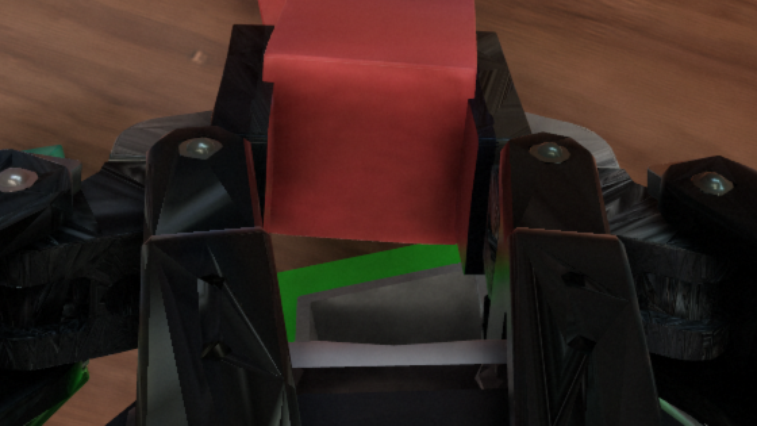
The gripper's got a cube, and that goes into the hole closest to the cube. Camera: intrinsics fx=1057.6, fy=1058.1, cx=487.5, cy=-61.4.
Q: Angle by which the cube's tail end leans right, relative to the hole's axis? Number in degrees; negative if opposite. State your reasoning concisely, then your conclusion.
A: Leading end at [366, 185]
20 mm back along its center line: [374, 70]
If it were straight, that would be at [344, 70]
The difference has a component of 29.8 px right
At about 6.67 px/mm, that's 29.8 / 6.67 = 4.5 mm
Its tail end leans asin(4.5 / 20) = 13° that way, so its leading end points left
=> 13
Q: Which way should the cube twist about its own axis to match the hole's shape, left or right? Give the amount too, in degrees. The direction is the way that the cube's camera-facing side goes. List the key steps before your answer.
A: Across its leading end, its midline runs from [273, 179] to [458, 192]
Matched to the hole, that would run from [272, 185] to [458, 186]
So it's rolled about 7° left
=> 7° right
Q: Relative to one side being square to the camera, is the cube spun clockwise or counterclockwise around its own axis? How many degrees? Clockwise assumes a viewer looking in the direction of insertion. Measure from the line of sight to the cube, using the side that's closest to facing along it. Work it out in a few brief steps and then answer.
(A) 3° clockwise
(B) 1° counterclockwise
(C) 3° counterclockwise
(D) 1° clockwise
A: Across its leading end, its midline runs from [273, 179] to [458, 192]
Square to the camera, that would run from [272, 181] to [458, 189]
So it's rolled about 3° clockwise
=> A
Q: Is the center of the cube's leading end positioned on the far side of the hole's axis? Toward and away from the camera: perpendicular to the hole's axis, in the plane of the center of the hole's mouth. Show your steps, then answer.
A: Leading end at [366, 185], hole at [398, 340]
Gap along the axis ≈ 30.8 mm
Pushed straight in, it lands at [398, 347]
Its miss has a component of 6.2 px to the near side
Scale that way ≈ 3.89 px/mm
Offset = 6.2 / 3.89 = 1.6 mm
=> no
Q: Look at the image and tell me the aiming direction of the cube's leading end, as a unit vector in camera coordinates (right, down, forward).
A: [-0.09, 0.95, 0.31]
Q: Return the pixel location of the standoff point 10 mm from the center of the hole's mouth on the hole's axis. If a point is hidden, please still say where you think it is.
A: [388, 290]
